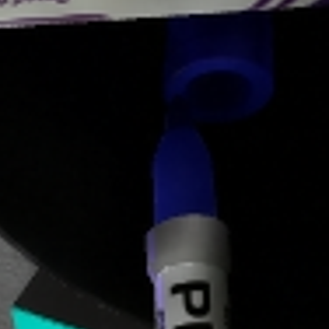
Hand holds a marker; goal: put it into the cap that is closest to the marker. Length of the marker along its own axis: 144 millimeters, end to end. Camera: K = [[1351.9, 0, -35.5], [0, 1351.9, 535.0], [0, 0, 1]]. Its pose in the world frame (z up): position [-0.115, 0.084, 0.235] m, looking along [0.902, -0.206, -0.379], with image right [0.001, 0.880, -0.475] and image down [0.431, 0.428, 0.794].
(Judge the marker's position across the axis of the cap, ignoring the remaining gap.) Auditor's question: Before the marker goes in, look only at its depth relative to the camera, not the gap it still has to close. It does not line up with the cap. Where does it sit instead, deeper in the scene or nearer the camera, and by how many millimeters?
Nearer the camera, 2 mm

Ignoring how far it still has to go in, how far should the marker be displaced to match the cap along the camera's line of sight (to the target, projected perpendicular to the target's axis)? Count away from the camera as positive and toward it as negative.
+2 mm

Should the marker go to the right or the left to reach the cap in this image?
The right

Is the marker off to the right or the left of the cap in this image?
The left

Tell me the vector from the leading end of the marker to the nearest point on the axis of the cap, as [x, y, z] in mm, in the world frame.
[0.7, 5.4, -2.6]

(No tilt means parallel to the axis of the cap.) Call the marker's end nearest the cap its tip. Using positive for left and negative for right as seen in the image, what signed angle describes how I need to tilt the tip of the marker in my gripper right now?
-4.3°

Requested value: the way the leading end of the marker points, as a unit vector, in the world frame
[-0.13, -0.48, -0.87]
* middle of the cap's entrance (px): [218, 92]
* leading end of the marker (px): [177, 97]
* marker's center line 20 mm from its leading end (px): [185, 218]
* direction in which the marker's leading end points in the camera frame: [-0.01, -0.95, 0.31]
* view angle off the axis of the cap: 54.7 deg
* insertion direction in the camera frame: [0.06, -0.95, 0.29]
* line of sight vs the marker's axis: 54.7 deg
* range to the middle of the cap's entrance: 21.1 cm
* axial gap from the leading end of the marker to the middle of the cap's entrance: 2 mm
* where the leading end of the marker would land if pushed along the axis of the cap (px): [177, 87]
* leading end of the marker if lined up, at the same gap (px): [218, 102]
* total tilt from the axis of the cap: 4.3 deg
